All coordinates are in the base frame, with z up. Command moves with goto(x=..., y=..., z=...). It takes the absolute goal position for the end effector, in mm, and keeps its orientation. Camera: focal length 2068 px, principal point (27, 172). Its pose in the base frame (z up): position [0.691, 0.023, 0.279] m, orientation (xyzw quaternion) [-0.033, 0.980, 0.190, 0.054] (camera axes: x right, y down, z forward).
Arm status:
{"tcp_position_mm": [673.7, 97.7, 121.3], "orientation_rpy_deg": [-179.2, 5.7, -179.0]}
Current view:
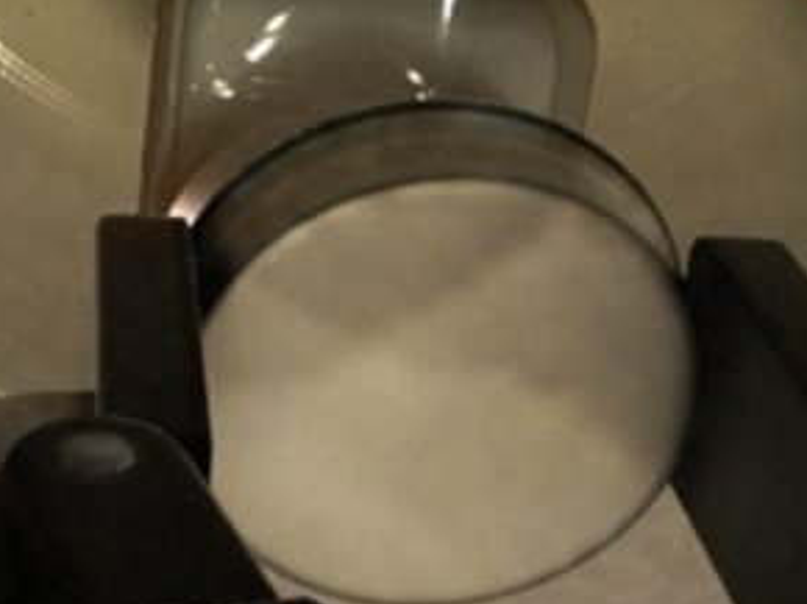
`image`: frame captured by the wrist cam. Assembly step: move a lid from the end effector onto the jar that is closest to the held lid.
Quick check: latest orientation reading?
[-179.2, 5.7, -179.0]
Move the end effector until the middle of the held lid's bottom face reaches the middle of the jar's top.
goto(x=677.8, y=98.9, z=113.8)
